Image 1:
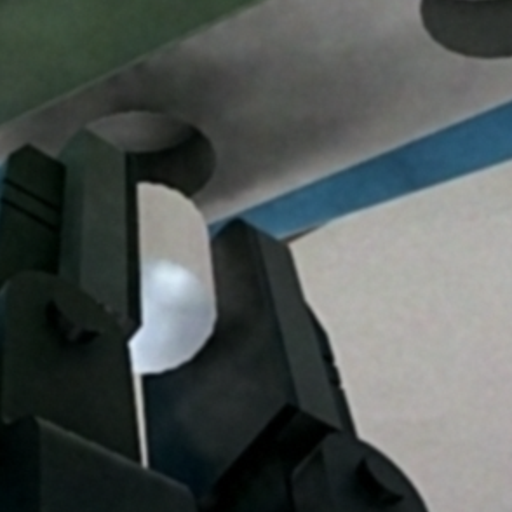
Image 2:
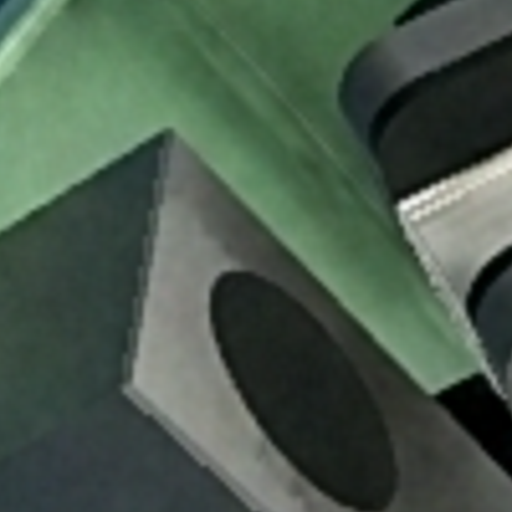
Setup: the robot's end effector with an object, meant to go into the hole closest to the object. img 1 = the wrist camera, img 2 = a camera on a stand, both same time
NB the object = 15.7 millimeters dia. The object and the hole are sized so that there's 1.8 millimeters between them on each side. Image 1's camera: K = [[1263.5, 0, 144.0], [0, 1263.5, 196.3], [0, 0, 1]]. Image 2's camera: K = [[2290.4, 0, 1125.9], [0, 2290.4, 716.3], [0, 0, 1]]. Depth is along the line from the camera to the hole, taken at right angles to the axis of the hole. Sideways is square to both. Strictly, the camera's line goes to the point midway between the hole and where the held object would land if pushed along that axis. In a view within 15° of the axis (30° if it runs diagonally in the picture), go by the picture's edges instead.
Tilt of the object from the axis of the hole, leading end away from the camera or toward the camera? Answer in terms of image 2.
Toward
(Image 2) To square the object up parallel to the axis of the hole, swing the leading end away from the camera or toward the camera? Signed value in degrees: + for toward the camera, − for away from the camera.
-23
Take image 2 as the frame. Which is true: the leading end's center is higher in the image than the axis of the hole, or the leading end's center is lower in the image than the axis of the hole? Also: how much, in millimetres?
0.3 mm lower
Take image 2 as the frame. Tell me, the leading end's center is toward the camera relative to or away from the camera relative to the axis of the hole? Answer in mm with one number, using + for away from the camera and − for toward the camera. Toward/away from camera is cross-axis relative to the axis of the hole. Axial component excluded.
0.5
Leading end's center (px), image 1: (142, 239)
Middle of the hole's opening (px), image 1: (139, 163)
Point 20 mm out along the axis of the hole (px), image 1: (140, 296)
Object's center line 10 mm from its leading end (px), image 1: (142, 285)
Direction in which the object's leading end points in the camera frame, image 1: [-0.01, -0.49, 0.87]
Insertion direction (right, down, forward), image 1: [-0.01, -0.79, 0.61]
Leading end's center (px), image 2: (454, 310)
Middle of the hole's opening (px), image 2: (307, 392)
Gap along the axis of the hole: 12.3 mm
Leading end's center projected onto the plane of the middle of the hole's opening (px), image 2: (312, 394)
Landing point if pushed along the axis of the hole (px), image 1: (141, 160)
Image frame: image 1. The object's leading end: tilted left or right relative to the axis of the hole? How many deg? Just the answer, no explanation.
0 degrees
